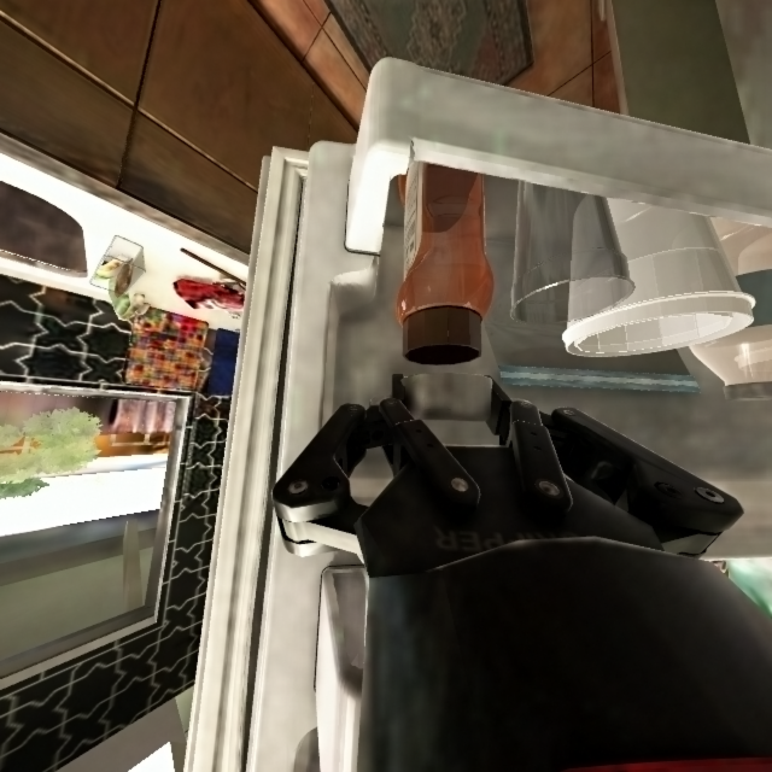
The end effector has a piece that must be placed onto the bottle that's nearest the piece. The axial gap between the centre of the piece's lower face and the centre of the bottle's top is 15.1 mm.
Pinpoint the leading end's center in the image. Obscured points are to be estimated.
(444, 380)
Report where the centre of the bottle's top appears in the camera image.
(440, 356)
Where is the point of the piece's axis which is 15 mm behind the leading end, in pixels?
(444, 405)
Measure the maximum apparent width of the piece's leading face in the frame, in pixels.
91
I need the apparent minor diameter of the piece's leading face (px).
15
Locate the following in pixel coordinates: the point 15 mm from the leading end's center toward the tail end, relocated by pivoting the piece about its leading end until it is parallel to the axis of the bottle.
(444, 405)
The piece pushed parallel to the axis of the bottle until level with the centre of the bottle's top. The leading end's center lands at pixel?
(444, 357)
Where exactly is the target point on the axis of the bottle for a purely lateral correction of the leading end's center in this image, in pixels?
(441, 380)
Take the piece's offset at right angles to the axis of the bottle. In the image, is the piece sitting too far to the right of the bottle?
Yes
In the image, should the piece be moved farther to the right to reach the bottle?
No
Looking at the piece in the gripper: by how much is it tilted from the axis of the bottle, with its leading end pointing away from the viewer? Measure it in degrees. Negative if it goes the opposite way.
-1
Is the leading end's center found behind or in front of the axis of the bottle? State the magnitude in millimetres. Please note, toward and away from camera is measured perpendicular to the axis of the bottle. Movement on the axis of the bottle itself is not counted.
Unclear from this view: probably between 1.0 mm in front and 11.0 mm behind. A closer look or another angle would help.
